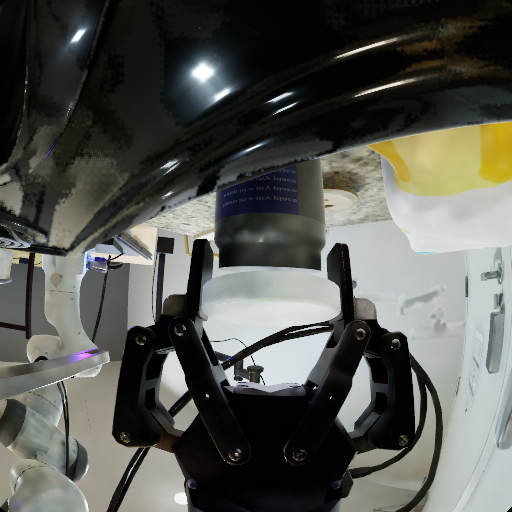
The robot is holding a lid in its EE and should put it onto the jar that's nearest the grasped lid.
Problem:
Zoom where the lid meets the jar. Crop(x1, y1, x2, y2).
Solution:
crop(170, 150, 450, 430)
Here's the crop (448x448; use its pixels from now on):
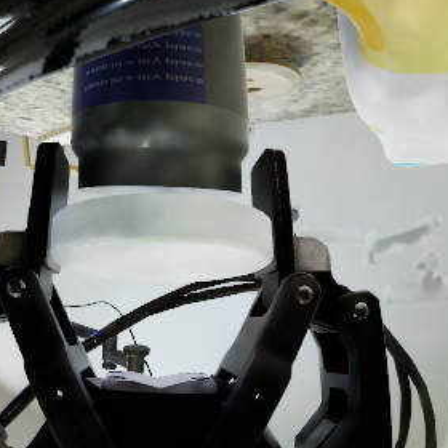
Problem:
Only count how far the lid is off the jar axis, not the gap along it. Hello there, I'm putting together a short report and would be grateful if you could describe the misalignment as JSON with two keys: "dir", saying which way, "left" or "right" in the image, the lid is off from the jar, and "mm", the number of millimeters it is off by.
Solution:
{"dir": "right", "mm": 1}
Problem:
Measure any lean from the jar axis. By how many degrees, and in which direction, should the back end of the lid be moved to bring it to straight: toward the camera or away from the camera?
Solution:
16°, away from the camera
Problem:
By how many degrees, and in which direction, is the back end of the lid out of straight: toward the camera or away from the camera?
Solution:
16°, toward the camera
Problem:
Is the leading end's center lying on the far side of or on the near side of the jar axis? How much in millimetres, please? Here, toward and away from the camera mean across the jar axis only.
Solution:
Can't tell exactly from this view: somewhere between 45 mm to the near side and 14 mm to the near side. A closer look or another angle would help.
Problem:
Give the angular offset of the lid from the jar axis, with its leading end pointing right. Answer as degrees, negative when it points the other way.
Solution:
0
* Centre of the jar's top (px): [160, 194]
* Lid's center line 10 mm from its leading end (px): [161, 263]
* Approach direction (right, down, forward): [0.03, -0.99, 0.14]
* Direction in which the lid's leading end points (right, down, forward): [0.04, -0.91, 0.41]
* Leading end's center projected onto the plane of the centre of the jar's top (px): [162, 189]
